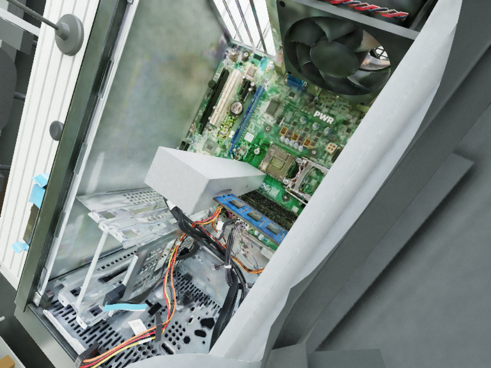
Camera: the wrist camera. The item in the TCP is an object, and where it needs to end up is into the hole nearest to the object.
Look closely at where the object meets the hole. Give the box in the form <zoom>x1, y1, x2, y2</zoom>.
<zoom>200, 150, 310, 260</zoom>
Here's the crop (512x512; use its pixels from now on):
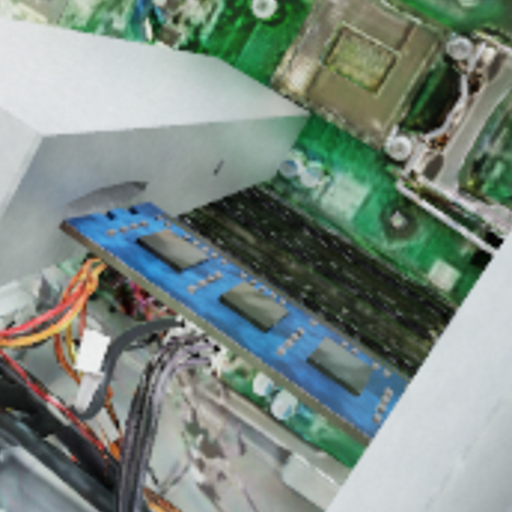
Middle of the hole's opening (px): (109, 197)
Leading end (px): (109, 213)
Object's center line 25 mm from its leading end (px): (239, 303)
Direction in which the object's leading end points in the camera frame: [-0.81, -0.52, 0.27]
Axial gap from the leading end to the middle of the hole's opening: 1.5 mm
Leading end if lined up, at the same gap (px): (116, 202)
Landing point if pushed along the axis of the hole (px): (101, 208)
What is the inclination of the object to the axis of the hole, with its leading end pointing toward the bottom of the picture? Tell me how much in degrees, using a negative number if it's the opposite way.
-1
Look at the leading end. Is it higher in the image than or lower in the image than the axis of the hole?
Lower
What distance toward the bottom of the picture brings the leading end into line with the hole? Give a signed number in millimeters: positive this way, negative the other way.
-2.1
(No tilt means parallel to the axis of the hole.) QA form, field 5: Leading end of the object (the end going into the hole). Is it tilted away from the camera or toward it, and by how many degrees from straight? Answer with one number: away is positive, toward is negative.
3°
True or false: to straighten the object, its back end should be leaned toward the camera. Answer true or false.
false
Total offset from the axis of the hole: 2.1 mm
